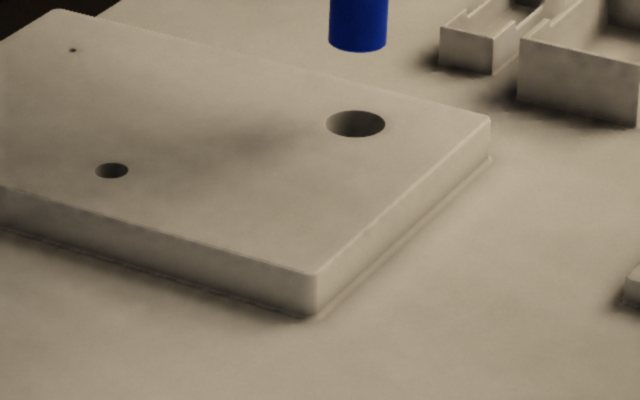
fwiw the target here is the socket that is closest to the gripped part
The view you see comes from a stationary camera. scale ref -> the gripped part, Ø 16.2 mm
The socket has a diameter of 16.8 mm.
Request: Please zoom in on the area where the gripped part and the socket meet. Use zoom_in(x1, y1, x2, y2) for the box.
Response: zoom_in(250, 0, 460, 210)
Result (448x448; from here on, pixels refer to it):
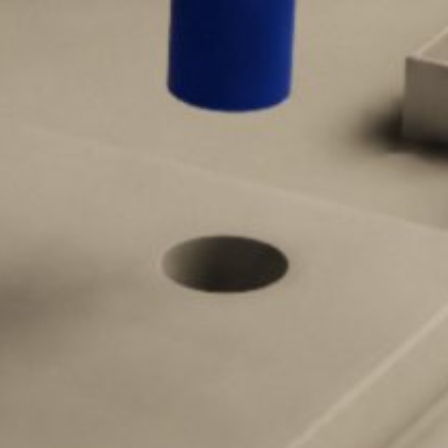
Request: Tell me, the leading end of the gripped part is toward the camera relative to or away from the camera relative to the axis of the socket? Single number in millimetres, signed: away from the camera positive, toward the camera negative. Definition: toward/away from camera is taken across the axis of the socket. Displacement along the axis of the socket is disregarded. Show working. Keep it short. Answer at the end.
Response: Leading end at (228, 91), socket at (224, 263)
Gap along the axis ≈ 23.8 mm
Pushed straight in, it lands at (225, 254)
Its miss has a component of 8.9 px away from the camera
Scale that way ≈ 3.37 px/mm
Offset = 8.9 / 3.37 = 2.6 mm
So: 2.6
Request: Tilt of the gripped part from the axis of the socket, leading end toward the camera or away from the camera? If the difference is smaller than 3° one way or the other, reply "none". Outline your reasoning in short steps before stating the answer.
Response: Leading end at (228, 91)
10 mm back along its center line: (232, 19)
If it were straight, that would be at (230, 21)
The difference has a component of 2.1 px away from the camera
At about 3.14 px/mm, that's 2.1 / 3.14 = 0.7 mm
Its tail end leans asin(0.7 / 10) = 4° that way, so its leading end points toward the camera
So: toward
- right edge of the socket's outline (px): (288, 264)
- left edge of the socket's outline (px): (159, 262)
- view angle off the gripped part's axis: 69°
